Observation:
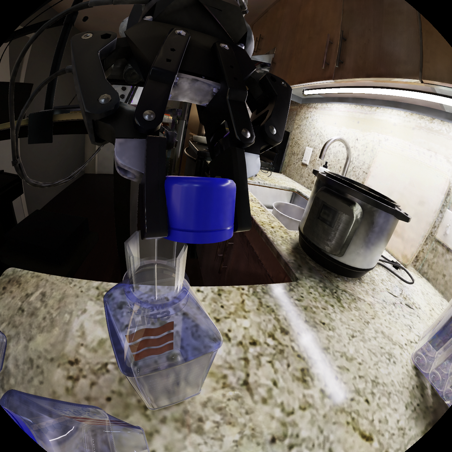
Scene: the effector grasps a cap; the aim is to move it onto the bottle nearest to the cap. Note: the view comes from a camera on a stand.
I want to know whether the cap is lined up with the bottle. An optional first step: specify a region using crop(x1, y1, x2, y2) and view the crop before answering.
crop(80, 100, 300, 320)
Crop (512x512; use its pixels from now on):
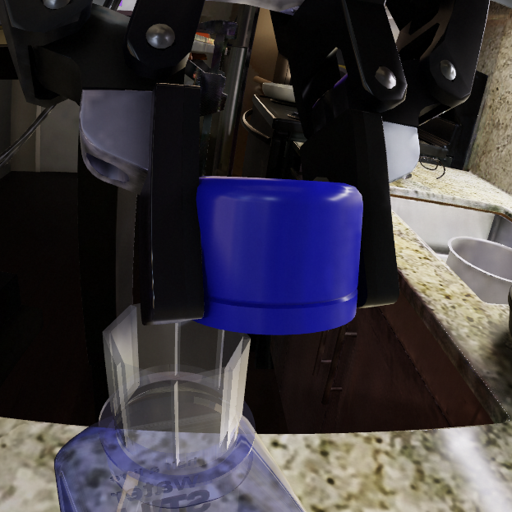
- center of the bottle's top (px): (176, 335)
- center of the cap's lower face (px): (267, 305)
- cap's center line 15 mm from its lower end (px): (271, 221)
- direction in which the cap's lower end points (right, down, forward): [-0.07, 0.97, 0.24]
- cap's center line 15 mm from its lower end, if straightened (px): (280, 227)
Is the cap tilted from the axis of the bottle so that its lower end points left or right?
right
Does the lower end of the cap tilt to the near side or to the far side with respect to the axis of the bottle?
near side
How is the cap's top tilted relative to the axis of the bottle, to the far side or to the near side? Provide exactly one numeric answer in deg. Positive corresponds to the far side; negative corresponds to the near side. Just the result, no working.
+14.9
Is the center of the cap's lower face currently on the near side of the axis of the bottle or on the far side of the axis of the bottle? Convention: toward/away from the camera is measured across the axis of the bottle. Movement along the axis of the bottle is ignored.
far side
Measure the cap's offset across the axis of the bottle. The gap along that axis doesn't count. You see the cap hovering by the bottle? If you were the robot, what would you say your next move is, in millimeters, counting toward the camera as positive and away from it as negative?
+4.9 mm
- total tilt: 15.6°
